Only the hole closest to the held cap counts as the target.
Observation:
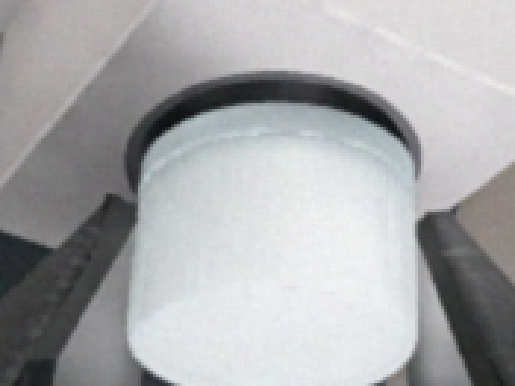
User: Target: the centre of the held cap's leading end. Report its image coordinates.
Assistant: (277, 179)
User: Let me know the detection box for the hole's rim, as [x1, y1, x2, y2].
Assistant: [136, 79, 409, 241]
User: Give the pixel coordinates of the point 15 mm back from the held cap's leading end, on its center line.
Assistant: (274, 299)
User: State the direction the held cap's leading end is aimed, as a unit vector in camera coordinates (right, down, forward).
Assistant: [0.01, -0.79, 0.61]
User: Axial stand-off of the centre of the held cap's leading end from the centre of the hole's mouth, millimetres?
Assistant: 3.1 mm
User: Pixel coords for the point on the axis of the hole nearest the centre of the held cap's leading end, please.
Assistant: (272, 188)
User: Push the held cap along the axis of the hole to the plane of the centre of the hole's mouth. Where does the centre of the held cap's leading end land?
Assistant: (277, 158)
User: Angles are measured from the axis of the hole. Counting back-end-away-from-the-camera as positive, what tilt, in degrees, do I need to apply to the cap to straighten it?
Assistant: -5 degrees
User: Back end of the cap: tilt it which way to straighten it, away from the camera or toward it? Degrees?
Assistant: Toward the camera, 5°
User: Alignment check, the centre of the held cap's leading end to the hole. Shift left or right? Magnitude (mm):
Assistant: 0.6 mm left
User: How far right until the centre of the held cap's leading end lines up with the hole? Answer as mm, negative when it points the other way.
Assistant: -0.6
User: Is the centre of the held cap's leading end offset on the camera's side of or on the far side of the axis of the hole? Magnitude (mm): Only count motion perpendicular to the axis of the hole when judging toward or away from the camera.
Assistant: 1.8 mm to the camera's side
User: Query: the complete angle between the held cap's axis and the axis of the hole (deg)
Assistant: 5
